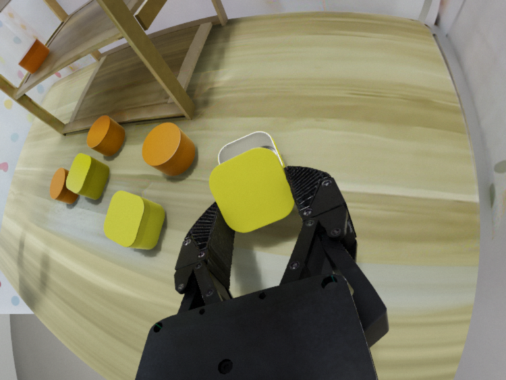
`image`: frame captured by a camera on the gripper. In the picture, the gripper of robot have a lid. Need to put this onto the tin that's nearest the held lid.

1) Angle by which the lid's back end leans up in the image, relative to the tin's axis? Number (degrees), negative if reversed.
-25

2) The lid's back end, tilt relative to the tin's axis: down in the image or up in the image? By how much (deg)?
25 degrees down

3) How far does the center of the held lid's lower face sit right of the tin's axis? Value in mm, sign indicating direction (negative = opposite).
8

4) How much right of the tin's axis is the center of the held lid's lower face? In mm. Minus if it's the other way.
8

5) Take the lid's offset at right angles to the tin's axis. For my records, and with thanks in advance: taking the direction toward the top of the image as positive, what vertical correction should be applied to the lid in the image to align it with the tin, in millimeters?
+30 mm

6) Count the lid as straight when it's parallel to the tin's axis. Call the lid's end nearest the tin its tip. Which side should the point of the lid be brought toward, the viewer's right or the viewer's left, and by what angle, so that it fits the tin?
The viewer's right, 4°

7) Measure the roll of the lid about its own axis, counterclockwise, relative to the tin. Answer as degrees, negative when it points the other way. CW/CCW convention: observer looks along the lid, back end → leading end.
1

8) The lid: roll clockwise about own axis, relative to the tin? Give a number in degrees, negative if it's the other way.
-1
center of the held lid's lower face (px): (253,189)
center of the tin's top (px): (248,161)
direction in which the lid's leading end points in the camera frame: [0.17, -0.15, 0.97]
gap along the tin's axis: 15 mm
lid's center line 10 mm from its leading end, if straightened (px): (249,185)
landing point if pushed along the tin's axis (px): (257,194)
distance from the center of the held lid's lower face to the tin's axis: 31 mm
